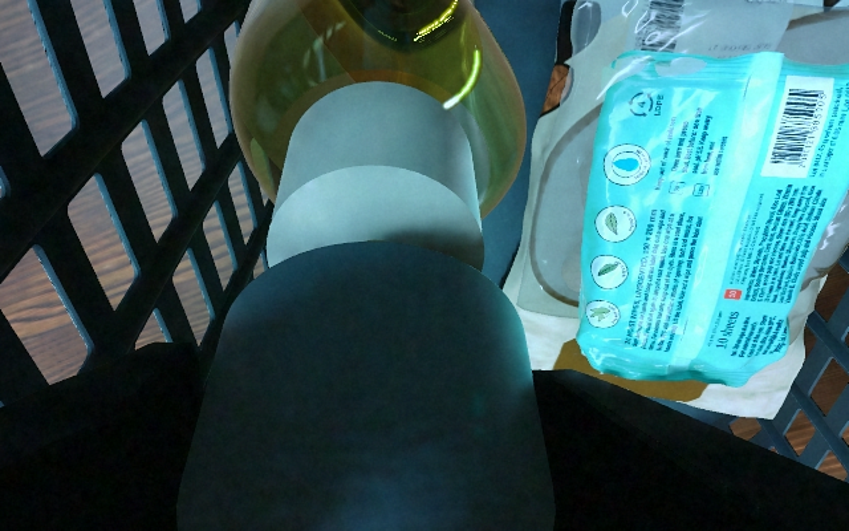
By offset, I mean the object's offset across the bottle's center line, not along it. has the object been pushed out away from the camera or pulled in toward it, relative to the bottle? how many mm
pushed out away from the camera, 3.1 mm

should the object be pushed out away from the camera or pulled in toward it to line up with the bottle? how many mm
pulled in toward the camera, 3.1 mm
